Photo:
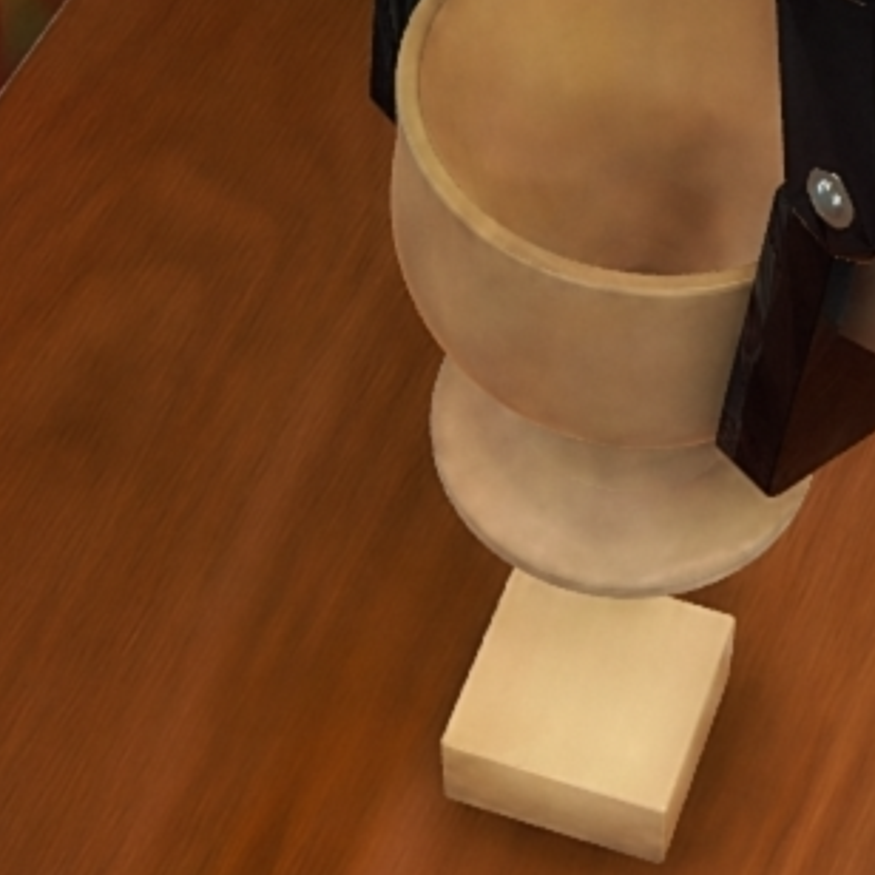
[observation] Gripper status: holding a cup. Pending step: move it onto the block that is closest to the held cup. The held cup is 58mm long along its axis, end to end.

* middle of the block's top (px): (590, 677)
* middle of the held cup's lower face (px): (623, 437)
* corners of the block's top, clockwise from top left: (517, 547), (739, 614), (668, 814), (437, 742)
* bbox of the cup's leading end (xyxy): [432, 282, 814, 604]
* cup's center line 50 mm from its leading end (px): (652, 136)
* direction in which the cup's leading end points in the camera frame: [-0.05, 0.49, 0.87]
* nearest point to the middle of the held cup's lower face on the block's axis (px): (601, 467)
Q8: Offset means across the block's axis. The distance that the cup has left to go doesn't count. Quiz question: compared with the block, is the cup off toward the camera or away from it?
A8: Away from it
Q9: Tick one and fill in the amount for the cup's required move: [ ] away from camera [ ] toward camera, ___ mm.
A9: Toward camera, 4.1 mm
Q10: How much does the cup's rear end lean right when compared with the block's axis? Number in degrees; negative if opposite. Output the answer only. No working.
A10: 1.0
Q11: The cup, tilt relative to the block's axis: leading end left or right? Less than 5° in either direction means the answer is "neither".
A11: neither
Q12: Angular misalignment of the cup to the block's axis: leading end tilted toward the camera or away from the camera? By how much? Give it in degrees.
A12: away, 1.1°
